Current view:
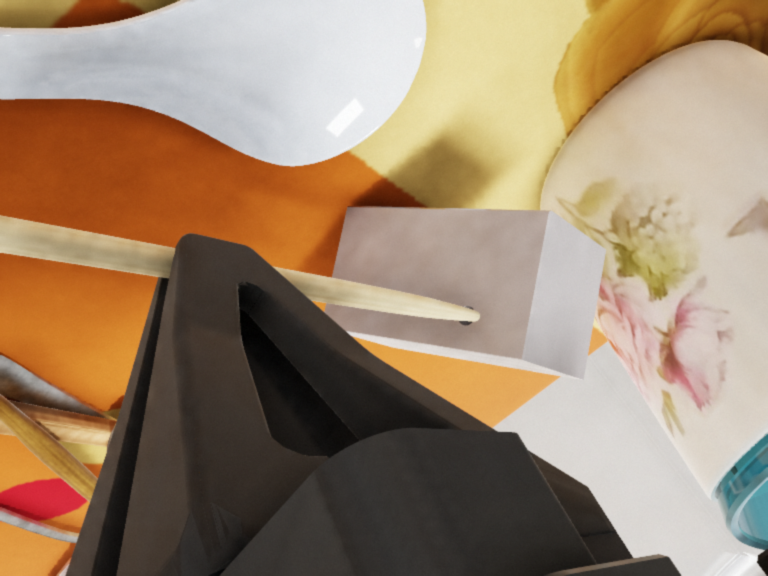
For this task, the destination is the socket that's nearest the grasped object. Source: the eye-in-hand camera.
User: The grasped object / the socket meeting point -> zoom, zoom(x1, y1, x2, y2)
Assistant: zoom(410, 250, 530, 370)
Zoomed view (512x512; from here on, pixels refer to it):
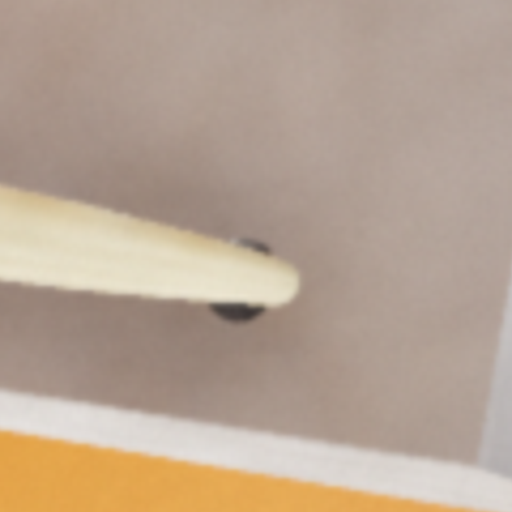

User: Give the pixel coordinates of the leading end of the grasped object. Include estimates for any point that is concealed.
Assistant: [286, 283]

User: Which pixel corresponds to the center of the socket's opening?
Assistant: [241, 280]

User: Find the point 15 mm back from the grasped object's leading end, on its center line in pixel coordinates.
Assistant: [118, 255]

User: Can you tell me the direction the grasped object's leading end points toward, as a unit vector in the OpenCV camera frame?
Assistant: [0.71, 0.13, 0.69]

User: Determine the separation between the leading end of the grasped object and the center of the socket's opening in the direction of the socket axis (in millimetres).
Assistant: 3 mm

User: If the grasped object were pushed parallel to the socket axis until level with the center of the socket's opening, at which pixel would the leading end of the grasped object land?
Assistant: [310, 292]

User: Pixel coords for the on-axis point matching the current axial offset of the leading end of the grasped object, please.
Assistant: [216, 270]

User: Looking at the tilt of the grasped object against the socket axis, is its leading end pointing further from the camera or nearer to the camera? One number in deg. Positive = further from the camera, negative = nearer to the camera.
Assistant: -6.7

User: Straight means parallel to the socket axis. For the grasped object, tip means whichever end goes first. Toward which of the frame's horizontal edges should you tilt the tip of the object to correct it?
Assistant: Toward the bottom edge

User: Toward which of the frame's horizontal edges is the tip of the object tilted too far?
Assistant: Toward the top edge

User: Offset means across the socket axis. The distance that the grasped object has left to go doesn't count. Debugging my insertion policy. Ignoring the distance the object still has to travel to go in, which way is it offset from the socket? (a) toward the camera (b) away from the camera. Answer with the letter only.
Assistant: a

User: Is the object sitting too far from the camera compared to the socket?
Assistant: No
